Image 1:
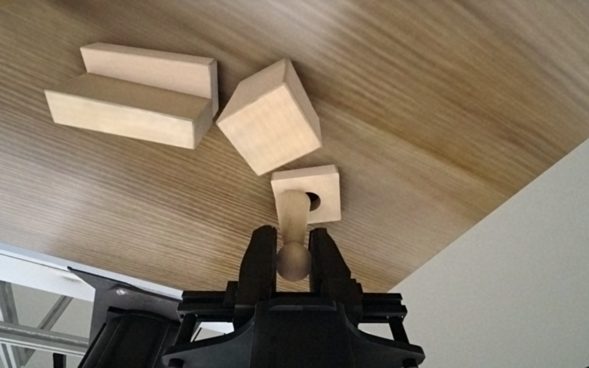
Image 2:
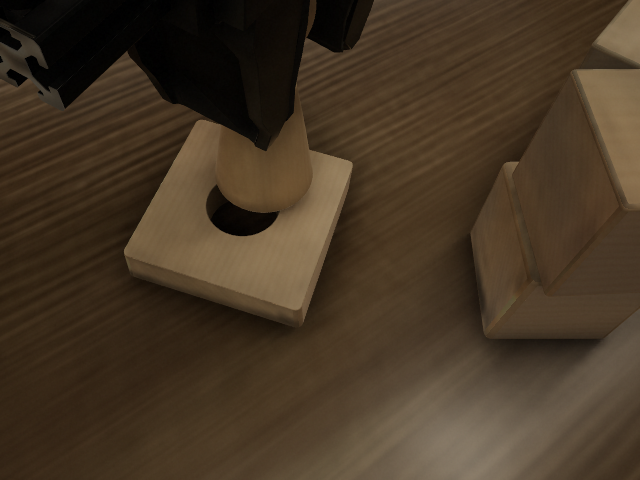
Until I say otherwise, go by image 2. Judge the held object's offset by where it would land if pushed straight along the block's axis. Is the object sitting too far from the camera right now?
Yes

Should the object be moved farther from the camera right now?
No

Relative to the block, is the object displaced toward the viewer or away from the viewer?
Away from the viewer

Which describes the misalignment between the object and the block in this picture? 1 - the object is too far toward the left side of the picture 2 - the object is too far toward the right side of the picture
2

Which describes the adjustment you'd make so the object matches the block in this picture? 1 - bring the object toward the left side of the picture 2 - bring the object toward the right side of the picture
1

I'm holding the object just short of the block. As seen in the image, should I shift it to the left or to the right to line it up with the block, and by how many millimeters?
To the left, 5.3 mm
